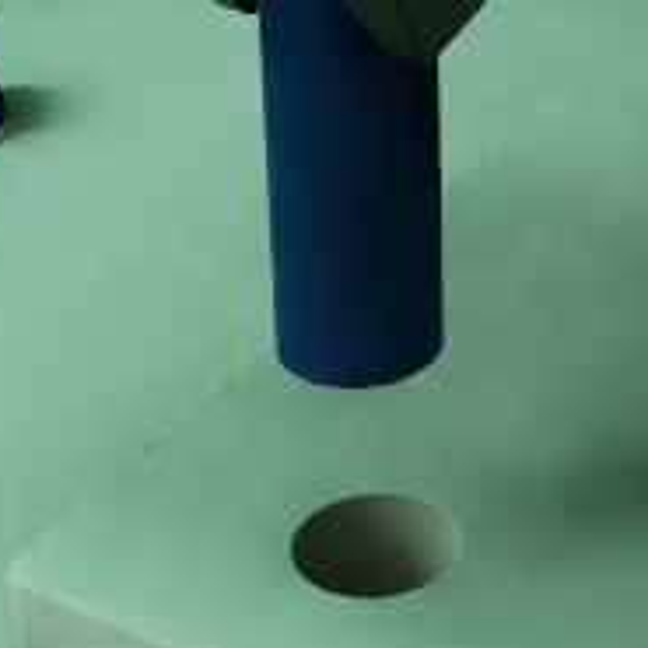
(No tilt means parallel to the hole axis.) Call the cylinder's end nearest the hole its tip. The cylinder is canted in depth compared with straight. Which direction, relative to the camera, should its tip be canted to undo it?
Away from the camera
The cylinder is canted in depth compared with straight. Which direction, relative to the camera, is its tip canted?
Toward the camera
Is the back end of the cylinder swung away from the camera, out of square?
Yes
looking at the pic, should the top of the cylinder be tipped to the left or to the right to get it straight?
left
